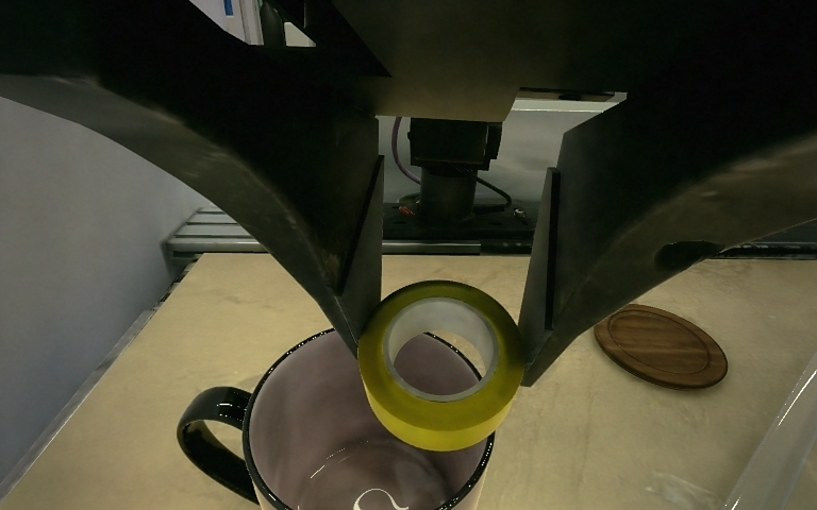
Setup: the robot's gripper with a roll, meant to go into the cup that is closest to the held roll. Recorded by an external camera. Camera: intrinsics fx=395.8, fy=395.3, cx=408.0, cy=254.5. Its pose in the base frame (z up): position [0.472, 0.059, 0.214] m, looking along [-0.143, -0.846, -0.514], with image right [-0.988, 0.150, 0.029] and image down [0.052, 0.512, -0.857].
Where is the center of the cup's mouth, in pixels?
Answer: (372, 403)

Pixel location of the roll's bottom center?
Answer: (438, 371)

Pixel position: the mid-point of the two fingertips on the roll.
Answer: (438, 378)

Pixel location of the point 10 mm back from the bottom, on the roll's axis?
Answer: (439, 356)

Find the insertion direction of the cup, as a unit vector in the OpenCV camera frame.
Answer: [-0.03, 0.86, 0.51]

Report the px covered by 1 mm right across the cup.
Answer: 2.7

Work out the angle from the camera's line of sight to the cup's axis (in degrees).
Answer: 39°

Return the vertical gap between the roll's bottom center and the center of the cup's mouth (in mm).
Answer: 26.5 mm

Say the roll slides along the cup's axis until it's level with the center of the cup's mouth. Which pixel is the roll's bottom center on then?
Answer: (433, 424)

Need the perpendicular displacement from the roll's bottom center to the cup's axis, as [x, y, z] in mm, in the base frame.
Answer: [20.8, -11.8, 0.0]

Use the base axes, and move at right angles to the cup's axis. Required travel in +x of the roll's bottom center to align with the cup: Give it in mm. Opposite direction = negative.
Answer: 20.8

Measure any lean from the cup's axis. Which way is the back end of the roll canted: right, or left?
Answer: It's canted left.

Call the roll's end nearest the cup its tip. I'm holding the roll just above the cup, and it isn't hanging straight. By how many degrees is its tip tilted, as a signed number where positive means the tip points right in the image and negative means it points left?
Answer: 3°

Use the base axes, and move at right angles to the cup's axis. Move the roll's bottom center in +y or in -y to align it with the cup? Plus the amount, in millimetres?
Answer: -y, 11.8 mm

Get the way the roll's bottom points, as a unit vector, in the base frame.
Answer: [-0.11, -0.29, -0.95]

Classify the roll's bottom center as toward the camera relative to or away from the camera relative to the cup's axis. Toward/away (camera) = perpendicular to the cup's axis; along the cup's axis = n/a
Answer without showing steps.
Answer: Toward

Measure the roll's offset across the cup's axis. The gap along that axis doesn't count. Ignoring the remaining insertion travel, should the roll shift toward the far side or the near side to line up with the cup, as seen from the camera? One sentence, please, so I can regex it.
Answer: It should shift toward the far side.

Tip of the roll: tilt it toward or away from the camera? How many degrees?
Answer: Toward, 18°

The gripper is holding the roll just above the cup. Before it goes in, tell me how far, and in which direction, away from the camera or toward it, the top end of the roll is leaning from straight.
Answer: 18 degrees, toward the camera

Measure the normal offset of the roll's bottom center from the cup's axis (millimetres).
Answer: 23.9 mm
